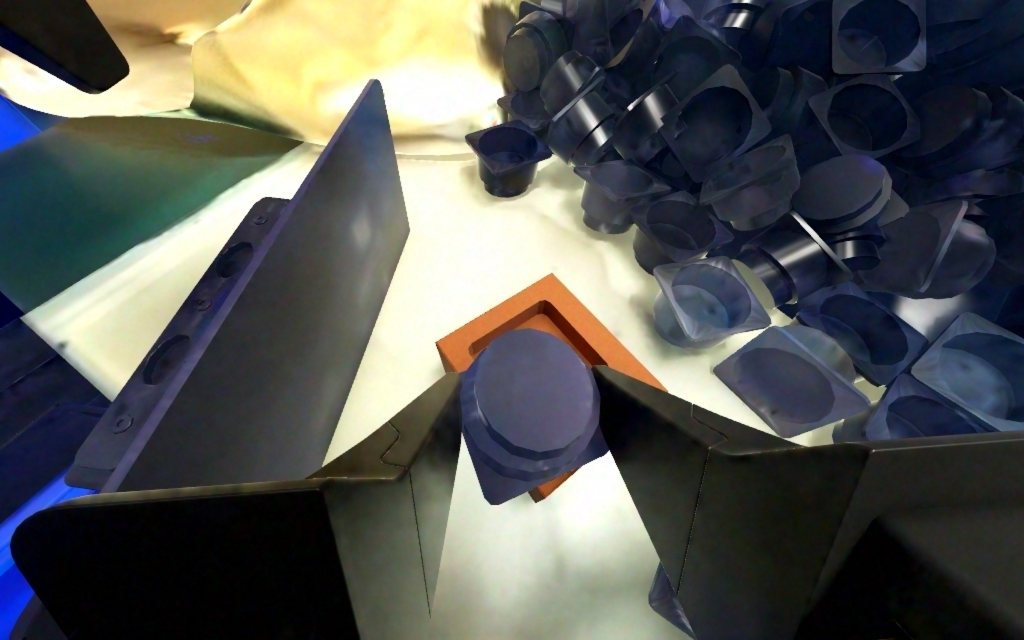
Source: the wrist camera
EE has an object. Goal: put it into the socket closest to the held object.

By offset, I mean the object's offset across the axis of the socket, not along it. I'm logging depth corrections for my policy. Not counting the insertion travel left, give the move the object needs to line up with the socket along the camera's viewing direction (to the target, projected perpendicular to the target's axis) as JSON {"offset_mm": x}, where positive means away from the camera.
{"offset_mm": 27.9}

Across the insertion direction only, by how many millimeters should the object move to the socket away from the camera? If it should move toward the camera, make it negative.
+27.9 mm

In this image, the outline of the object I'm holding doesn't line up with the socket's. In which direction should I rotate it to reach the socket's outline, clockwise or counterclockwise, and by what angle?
Counterclockwise, 14°.

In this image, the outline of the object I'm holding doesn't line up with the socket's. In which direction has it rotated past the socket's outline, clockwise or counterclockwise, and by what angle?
Clockwise, 14°.

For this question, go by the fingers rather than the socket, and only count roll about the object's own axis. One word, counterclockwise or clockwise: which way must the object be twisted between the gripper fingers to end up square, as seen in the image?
clockwise

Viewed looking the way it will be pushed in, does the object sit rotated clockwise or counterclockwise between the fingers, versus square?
counterclockwise
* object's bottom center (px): (525, 414)
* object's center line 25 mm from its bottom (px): (532, 389)
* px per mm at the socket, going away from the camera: 2.2
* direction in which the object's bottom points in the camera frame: [-0.04, 0.51, 0.86]
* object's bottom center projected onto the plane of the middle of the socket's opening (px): (522, 425)
